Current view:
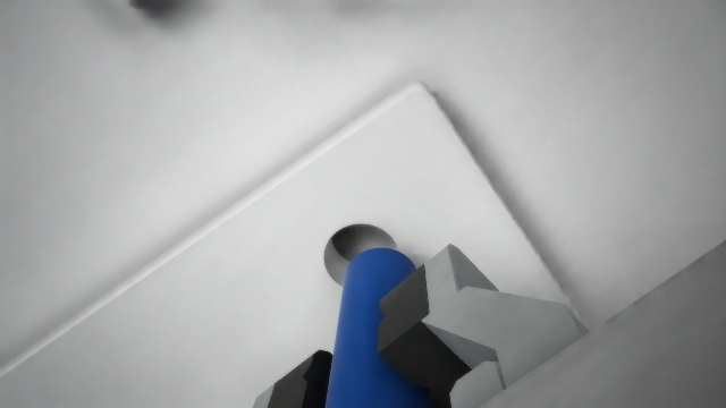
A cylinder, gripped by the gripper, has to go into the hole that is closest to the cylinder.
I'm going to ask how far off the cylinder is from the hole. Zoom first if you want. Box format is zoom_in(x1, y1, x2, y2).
zoom_in(210, 108, 510, 408)
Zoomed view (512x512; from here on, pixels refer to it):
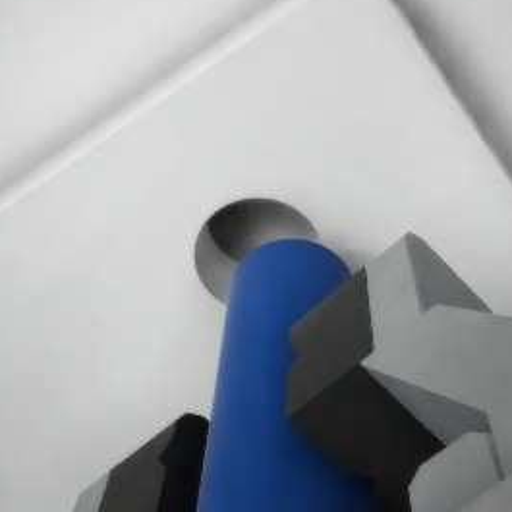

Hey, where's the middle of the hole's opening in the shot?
(258, 258)

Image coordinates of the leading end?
(292, 294)

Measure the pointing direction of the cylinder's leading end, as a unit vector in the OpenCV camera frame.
[0.04, -0.36, 0.93]

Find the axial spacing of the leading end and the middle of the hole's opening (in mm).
6 mm

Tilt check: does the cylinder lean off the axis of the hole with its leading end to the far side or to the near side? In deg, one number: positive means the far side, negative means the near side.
-0.2

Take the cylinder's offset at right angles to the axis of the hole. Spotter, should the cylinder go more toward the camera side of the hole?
Yes
